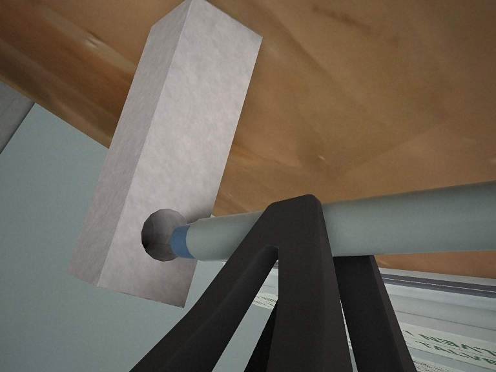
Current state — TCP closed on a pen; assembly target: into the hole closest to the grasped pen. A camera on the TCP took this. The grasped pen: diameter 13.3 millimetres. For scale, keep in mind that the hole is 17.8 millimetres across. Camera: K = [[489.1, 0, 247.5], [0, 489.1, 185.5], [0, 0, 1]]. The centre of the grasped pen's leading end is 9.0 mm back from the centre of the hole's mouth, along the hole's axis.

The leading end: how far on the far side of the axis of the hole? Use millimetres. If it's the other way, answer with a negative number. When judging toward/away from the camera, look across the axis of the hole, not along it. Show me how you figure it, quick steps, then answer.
Leading end at (183,241), hole at (166,235)
Gap along the axis ≈ 9.0 mm
Pushed straight in, it lands at (171,240)
Its miss has a component of 6.5 px farther from the camera
Scale that way ≈ 2.68 px/mm
Offset = 6.5 / 2.68 = 2.4 mm
Answer: 2.4
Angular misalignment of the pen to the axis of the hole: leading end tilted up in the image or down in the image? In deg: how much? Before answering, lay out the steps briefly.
Leading end at (183,241)
50 mm back along its center line: (301,231)
If it were straight, that would be at (274,254)
The difference has a component of 26.2 px up in the image
At about 4.01 px/mm, that's 26.2 / 4.01 = 6.5 mm
Its rear end leans asin(6.5 / 50) = 7° that way, so its leading end points down in the image
Answer: down, 7°
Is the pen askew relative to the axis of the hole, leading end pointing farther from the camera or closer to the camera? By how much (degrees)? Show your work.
If it were straight, the pen would be seen about 26° from end-on
It's seen about 37° from end-on
Its rear end leans 37 - 26 = 11° farther from the camera, so its leading end points closer to the camera
Answer: closer, 11°
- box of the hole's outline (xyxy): [141, 208, 189, 261]
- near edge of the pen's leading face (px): (169,239)
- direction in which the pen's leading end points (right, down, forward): [-0.70, 0.13, 0.70]
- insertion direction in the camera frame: [-0.55, 0.03, 0.83]
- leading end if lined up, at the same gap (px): (177,236)
